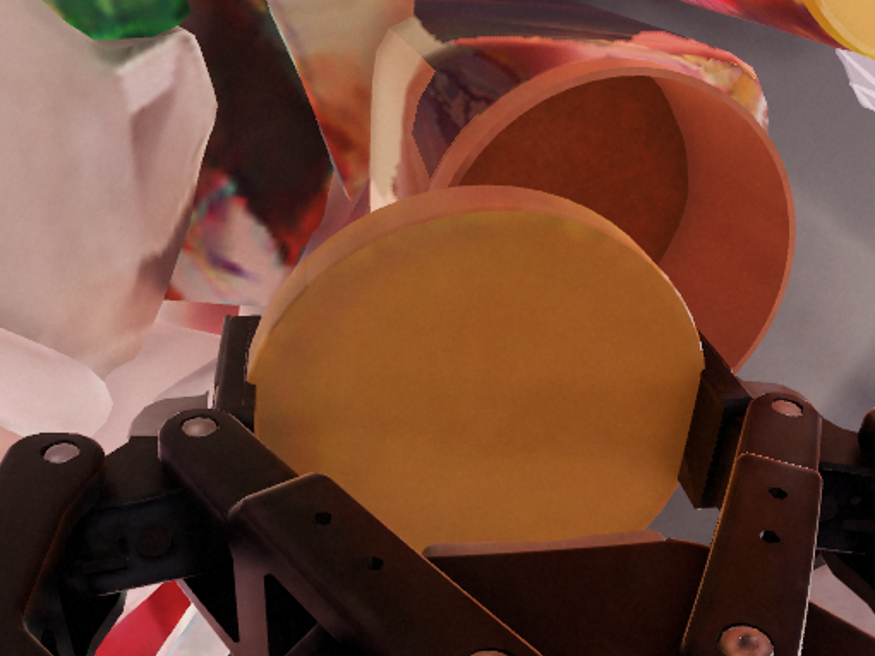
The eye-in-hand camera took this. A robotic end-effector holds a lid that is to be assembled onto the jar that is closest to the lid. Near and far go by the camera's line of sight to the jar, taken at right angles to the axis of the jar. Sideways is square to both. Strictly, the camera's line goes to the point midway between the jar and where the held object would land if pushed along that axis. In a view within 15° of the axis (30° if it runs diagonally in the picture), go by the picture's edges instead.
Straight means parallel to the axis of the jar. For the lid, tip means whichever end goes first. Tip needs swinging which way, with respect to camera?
Toward the camera.
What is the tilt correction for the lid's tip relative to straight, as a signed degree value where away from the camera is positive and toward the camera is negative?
-2°
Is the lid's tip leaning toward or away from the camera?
It's leaning away from the camera.
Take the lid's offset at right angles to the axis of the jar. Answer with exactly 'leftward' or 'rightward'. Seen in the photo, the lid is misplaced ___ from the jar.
leftward
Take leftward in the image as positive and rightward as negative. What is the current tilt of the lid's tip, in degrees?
-2°
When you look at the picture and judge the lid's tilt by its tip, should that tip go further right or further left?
The tip should go further left.
